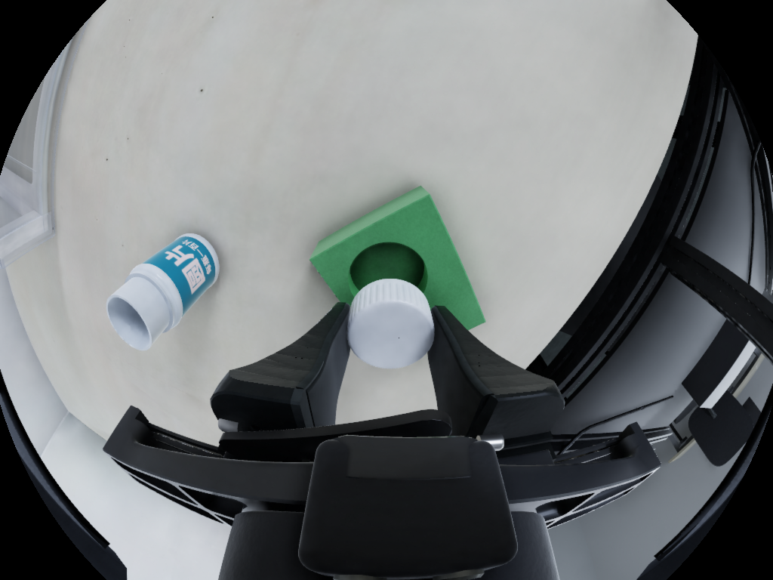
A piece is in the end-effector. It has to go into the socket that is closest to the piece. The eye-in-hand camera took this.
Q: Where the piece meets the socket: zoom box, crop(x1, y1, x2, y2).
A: crop(310, 200, 480, 370)
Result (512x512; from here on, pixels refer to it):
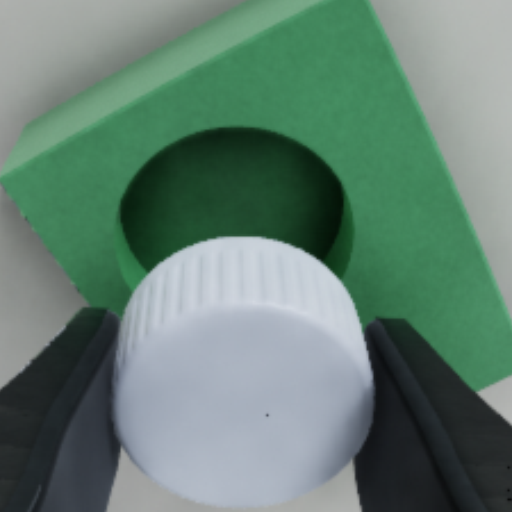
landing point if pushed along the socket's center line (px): (236, 297)
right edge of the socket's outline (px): (354, 229)
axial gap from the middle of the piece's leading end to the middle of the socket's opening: 13 mm
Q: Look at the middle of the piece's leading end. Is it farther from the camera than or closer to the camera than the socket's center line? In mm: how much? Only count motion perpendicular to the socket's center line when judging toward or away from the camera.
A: farther, 10 mm
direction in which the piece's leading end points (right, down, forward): [-0.02, -0.48, 0.88]
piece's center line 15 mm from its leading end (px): (243, 403)
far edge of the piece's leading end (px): (248, 433)
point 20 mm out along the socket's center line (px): (241, 308)
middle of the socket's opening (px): (234, 240)
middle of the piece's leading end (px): (239, 341)
